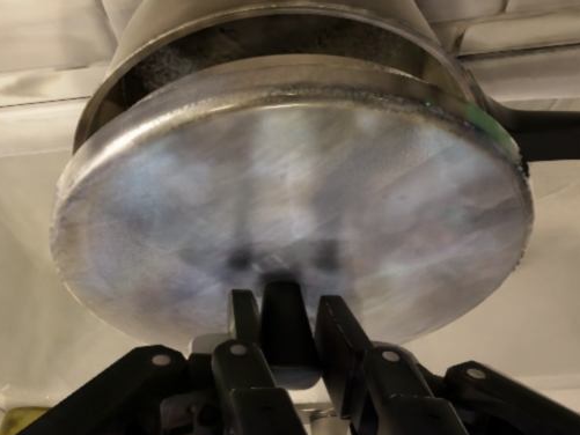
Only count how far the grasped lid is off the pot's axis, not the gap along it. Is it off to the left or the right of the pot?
right
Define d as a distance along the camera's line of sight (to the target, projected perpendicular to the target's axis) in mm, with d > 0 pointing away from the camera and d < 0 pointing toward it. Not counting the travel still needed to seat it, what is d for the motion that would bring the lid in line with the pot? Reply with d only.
11
